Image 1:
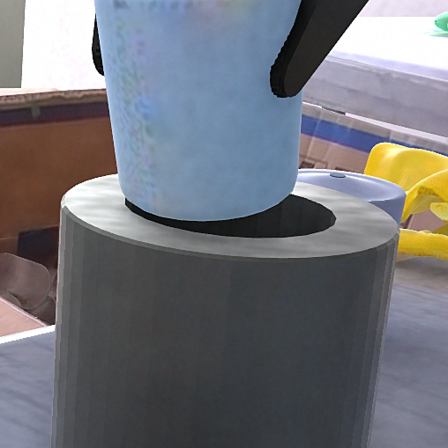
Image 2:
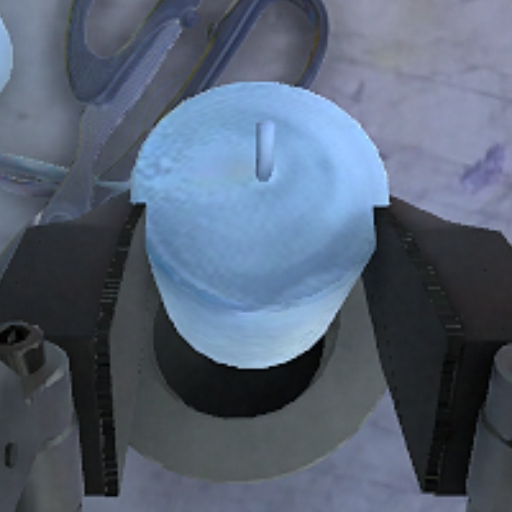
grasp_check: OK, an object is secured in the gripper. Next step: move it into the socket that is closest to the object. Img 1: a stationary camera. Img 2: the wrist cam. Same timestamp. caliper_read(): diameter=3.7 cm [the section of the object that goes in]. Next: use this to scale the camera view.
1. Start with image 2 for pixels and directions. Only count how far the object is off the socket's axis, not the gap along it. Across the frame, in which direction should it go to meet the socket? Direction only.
left

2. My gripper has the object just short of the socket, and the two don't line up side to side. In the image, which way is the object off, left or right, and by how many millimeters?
Right, 2.8 mm

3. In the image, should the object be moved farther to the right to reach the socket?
No

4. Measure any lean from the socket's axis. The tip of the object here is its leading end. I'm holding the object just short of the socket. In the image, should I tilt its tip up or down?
Up

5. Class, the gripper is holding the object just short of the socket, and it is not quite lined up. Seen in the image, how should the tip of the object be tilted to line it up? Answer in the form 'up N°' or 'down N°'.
up 10.9°

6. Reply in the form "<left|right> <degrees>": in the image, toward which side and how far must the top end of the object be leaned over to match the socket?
left 2.0

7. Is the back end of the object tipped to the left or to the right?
right

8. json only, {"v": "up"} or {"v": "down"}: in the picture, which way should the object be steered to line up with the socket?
{"v": "down"}

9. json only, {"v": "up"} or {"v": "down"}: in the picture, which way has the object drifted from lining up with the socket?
{"v": "up"}

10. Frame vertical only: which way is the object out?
Toward the top
